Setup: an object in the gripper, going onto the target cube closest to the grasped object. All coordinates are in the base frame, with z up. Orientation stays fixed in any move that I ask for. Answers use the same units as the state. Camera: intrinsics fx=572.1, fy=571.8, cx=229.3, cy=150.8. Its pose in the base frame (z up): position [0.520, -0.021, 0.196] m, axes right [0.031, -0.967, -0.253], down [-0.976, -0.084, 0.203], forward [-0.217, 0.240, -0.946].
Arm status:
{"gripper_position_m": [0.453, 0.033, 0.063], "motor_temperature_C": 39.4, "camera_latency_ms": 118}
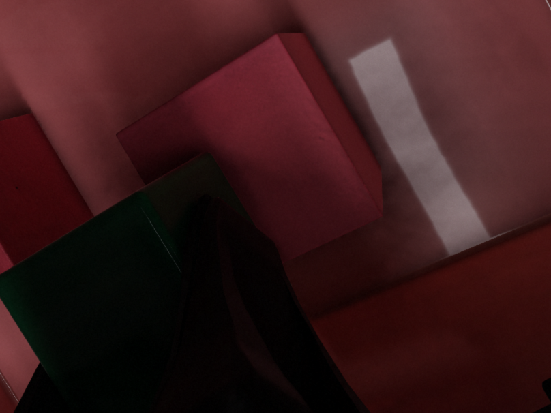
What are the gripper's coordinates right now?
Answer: [0.453, 0.033, 0.063]

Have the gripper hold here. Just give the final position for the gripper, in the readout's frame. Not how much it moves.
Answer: [0.453, 0.033, 0.063]

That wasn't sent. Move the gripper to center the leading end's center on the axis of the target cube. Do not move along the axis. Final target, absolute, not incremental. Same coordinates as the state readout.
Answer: [0.479, 0.018, 0.063]
